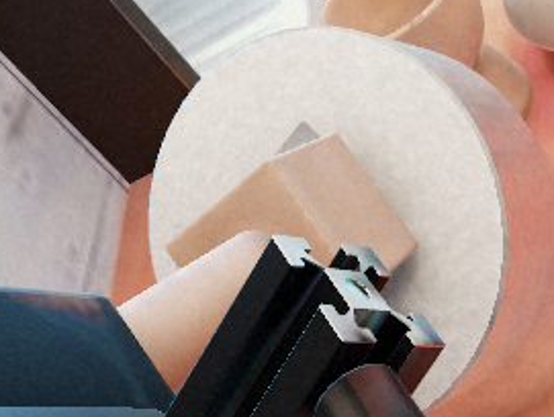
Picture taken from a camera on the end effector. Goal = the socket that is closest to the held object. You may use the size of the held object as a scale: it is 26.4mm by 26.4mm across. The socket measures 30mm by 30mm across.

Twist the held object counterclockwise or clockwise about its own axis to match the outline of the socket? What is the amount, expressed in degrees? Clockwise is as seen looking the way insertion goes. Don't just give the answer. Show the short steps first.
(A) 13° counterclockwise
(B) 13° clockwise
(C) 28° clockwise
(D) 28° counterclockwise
Across its leading end, its midline runs from (288, 168) to (370, 282)
Matched to the socket, that would run from (279, 178) to (380, 272)
So it's rolled about 13° clockwise
Answer: A

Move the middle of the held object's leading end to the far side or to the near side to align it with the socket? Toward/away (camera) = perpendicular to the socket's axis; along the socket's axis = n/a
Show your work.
Leading end at (328, 224), socket at (307, 224)
Gap along the axis ≈ 5.0 mm
Pushed straight in, it lands at (339, 223)
Its miss has a component of 31.7 px to the near side
Scale that way ≈ 4.43 px/mm
Offset = 31.7 / 4.43 = 7.2 mm
Answer: Far side

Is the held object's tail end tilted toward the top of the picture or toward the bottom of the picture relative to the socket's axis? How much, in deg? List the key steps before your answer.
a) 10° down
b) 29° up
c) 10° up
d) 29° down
Leading end at (328, 224)
50 mm back along its center line: (210, 301)
If it were straight, that would be at (183, 241)
The difference has a component of 62.9 px toward the bottom of the picture
At about 6.93 px/mm, that's 62.9 / 6.93 = 9.1 mm
Its tail end leans asin(9.1 / 50) = 10° that way, so its leading end points toward the top of the picture
Answer: a

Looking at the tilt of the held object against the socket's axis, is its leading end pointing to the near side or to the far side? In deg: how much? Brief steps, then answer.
Leading end at (328, 224)
50 mm back along its center line: (210, 301)
If it were straight, that would be at (183, 241)
The difference has a component of 17.3 px to the near side
At about 5.48 px/mm, that's 17.3 / 5.48 = 3.2 mm
Its tail end leans asin(3.2 / 50) = 4° that way, so its leading end points to the far side
Answer: 4° to the far side

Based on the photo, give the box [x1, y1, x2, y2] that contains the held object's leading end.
[242, 129, 422, 318]

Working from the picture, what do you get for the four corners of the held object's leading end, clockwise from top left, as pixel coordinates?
(242, 205), (336, 129), (422, 244), (320, 318)

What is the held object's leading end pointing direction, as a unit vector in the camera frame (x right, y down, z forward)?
[0.44, 0.01, 0.90]

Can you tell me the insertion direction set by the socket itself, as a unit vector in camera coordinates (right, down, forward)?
[0.52, 0.18, 0.83]

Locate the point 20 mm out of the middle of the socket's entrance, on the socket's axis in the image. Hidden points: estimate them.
(258, 229)
